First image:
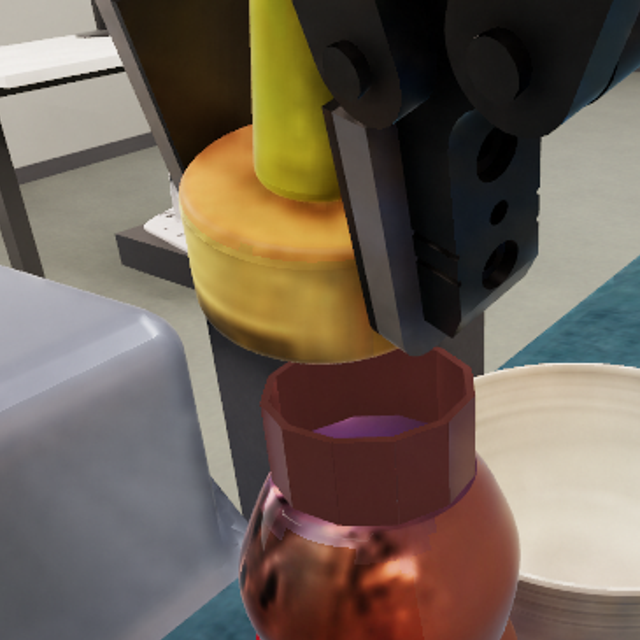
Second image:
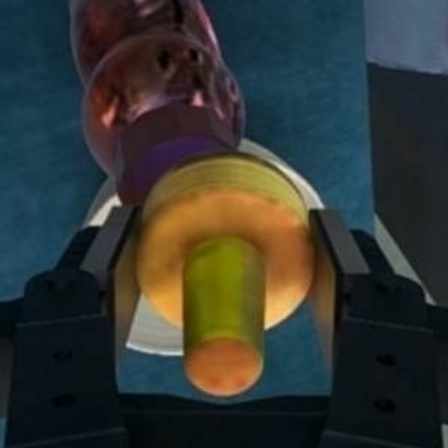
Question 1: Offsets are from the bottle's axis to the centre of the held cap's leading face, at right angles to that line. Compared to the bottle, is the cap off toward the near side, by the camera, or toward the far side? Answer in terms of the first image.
Toward the far side, 6.0 mm.
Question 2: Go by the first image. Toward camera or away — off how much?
6.0 mm away from the camera.
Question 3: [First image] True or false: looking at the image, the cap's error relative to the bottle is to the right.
False
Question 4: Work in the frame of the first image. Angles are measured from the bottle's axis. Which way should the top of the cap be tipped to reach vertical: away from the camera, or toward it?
away
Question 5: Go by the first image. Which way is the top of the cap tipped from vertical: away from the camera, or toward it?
toward
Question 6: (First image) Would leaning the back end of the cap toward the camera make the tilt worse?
Yes
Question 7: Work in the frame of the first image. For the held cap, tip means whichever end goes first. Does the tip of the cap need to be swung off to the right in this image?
Yes.
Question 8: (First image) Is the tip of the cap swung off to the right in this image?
No.
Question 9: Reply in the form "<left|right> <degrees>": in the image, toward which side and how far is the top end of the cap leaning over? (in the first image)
right 2.6
